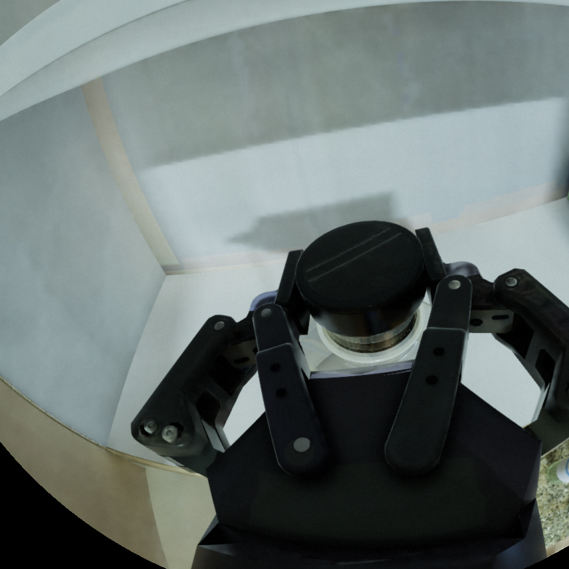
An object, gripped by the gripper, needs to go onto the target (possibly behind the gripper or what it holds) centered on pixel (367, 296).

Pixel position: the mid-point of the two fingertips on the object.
[361, 250]

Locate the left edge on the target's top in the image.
[316, 303]

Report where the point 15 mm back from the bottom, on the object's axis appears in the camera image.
[359, 265]

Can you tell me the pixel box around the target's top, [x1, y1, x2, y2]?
[316, 261, 418, 339]

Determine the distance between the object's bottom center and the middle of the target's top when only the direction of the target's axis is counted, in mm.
9.2 mm

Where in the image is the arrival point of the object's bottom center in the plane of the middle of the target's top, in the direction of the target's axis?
[367, 300]

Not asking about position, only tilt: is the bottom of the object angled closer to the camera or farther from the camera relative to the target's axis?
closer

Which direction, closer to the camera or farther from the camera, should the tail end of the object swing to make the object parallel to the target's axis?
closer

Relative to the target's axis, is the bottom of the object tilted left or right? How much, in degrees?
right, 4°

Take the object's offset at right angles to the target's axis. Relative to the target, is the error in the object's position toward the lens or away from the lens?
Toward the lens

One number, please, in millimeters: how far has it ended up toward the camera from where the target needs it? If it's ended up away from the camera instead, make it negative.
+2.5 mm

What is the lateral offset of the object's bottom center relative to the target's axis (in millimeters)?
2.5 mm
